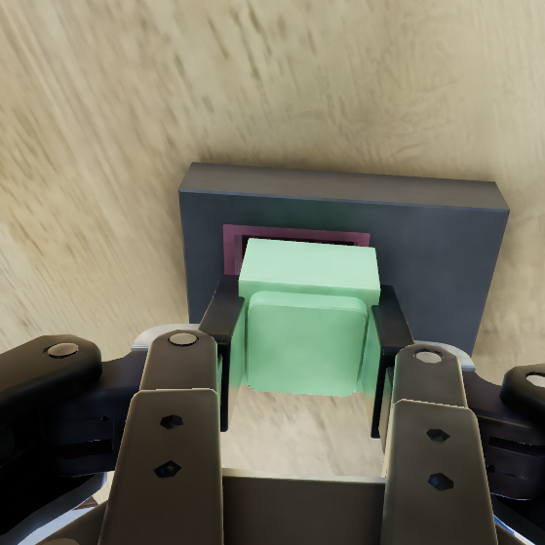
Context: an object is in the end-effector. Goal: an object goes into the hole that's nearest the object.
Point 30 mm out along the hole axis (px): (286, 362)
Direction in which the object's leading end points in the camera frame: [0.00, -0.54, 0.84]
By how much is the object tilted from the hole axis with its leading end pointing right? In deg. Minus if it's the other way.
-0.5
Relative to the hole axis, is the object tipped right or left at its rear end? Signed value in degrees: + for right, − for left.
0.5
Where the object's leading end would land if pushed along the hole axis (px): (308, 280)
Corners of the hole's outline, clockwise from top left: (234, 234), (358, 242), (347, 337), (236, 331)
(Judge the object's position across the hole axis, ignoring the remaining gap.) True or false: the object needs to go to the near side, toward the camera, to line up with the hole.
False
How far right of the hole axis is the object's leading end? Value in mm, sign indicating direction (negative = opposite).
3.8
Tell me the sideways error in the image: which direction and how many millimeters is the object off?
Right, 3.8 mm
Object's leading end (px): (307, 294)
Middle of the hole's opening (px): (294, 288)
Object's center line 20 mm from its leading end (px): (305, 342)
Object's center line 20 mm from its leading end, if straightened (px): (304, 343)
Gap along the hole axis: 6.5 mm
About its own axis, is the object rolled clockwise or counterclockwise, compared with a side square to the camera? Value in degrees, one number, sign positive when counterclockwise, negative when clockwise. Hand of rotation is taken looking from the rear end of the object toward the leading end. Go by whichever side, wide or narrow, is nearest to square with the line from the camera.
-1.5
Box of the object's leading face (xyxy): [246, 237, 375, 344]
